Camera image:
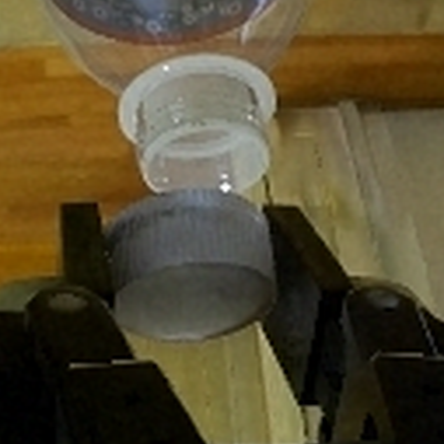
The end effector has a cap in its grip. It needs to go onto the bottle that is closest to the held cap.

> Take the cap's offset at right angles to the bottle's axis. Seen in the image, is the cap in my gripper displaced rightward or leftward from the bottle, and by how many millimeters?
Leftward, 5.6 mm
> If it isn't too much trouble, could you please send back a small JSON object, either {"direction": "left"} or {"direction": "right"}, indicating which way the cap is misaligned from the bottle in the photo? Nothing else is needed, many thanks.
{"direction": "left"}
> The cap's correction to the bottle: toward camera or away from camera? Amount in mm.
Away from camera, 2.3 mm.
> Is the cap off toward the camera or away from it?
toward
